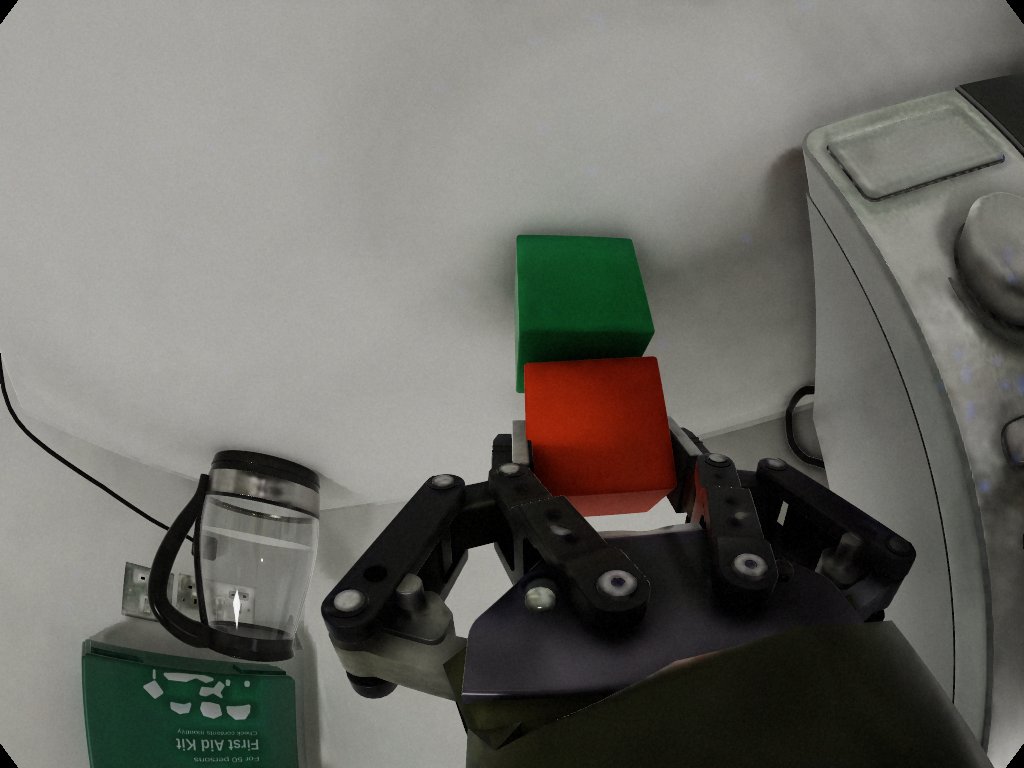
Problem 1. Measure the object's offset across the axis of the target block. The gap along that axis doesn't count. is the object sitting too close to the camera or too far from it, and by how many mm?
too far from the camera, 10.3 mm
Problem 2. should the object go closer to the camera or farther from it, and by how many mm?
closer to the camera, 10.3 mm
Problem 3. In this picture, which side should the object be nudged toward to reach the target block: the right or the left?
It should be nudged toward the left.
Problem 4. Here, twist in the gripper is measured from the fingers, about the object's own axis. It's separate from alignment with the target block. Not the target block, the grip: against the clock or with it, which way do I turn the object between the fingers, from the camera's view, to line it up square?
with
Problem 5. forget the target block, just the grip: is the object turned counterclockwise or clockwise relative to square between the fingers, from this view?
counterclockwise
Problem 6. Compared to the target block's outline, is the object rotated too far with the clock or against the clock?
against
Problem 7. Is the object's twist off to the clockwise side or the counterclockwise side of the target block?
counterclockwise
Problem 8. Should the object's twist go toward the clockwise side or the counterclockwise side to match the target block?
clockwise
